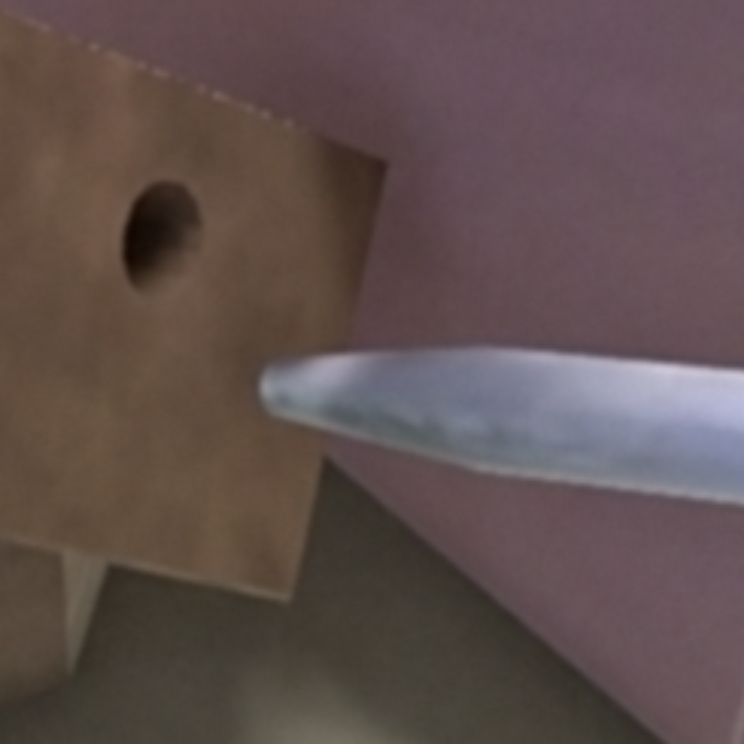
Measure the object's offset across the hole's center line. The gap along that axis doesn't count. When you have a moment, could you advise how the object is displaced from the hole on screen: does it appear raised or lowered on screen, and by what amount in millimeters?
Lowered, 6.9 mm
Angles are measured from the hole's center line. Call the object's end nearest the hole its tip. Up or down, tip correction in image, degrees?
Up 4.4°
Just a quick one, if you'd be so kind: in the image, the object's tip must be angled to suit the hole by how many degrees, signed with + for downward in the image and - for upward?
-4.4°
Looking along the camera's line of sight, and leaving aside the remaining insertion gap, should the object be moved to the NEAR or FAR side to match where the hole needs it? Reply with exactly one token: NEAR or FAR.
NEAR
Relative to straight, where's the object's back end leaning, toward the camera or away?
It's leaning toward the camera.
